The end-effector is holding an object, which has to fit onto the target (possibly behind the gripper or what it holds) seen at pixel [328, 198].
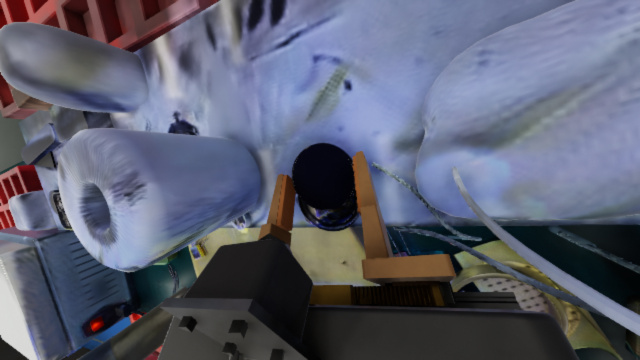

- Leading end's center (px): [323, 177]
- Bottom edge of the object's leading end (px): [323, 209]
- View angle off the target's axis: 23.8°
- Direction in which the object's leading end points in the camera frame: [0.33, -0.20, 0.92]
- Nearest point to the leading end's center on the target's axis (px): [324, 202]
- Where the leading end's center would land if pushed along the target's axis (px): [327, 175]
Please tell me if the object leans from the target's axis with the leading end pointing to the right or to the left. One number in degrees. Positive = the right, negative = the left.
-0.8
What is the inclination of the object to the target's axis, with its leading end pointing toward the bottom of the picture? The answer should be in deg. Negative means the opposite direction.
-1.4
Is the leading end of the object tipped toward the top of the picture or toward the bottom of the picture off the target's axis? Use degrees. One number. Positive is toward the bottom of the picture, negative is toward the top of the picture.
-1.4
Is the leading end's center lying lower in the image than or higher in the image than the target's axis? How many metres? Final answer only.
0.0169 m higher
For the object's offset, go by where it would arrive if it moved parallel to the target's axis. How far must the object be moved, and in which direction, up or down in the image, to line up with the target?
16.9 mm down
